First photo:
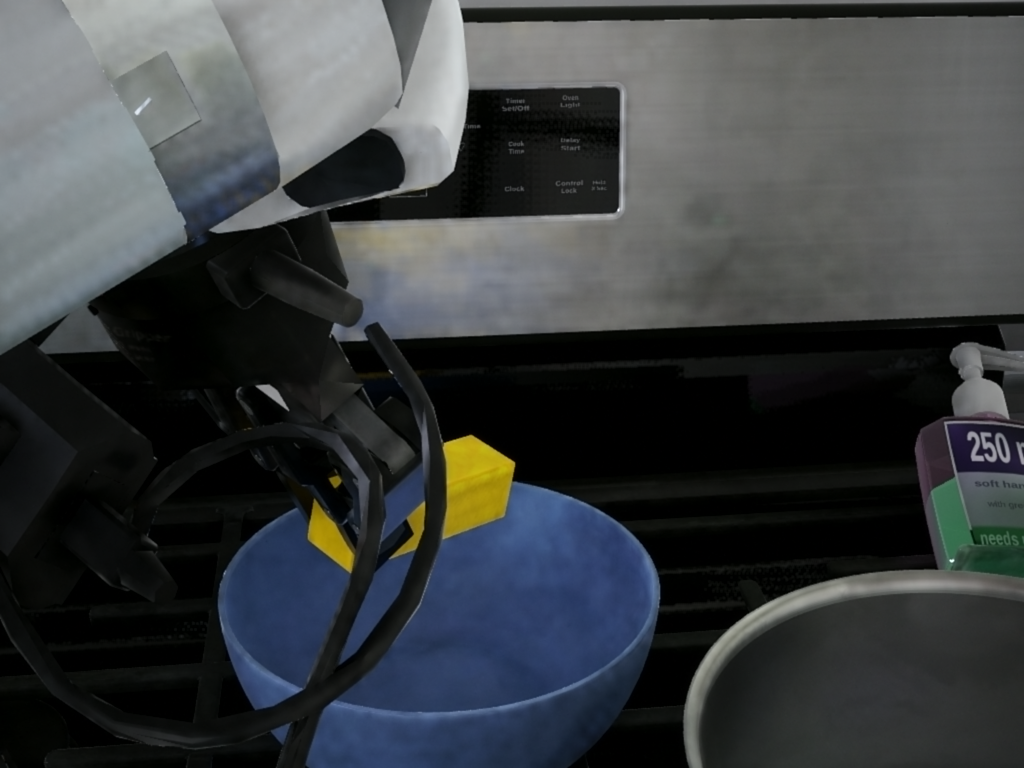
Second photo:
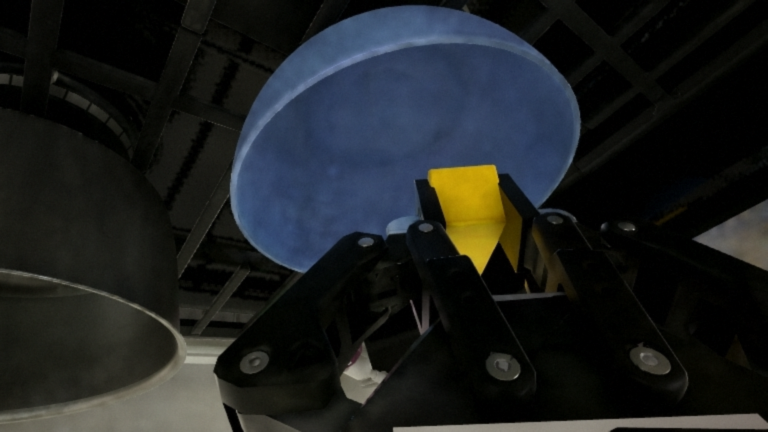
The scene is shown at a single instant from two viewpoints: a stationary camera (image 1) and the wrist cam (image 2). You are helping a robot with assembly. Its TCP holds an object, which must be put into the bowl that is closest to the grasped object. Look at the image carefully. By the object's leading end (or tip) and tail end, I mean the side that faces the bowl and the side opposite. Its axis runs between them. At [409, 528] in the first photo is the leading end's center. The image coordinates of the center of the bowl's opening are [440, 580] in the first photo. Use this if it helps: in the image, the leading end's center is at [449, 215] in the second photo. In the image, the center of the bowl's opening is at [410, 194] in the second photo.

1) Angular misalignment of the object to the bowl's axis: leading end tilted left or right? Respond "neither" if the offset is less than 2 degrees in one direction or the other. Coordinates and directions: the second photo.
Right

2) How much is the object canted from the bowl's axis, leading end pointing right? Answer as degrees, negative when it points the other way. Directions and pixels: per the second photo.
9

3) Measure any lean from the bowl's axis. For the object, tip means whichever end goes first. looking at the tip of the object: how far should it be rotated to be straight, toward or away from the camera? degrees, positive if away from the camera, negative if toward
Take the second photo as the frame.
+5°
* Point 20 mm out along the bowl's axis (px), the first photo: [439, 536]
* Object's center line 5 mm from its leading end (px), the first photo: [411, 517]
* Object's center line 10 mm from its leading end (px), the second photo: [452, 234]
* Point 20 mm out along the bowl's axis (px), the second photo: [420, 227]
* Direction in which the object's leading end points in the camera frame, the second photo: [-0.07, -0.87, 0.48]
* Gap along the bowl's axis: 0.0184 m
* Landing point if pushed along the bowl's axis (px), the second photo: [439, 186]
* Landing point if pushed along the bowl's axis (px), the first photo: [410, 568]

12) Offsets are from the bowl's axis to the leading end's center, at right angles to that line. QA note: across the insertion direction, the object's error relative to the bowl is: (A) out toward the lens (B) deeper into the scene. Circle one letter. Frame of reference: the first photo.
B

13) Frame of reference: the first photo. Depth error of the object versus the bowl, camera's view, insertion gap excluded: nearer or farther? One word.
farther
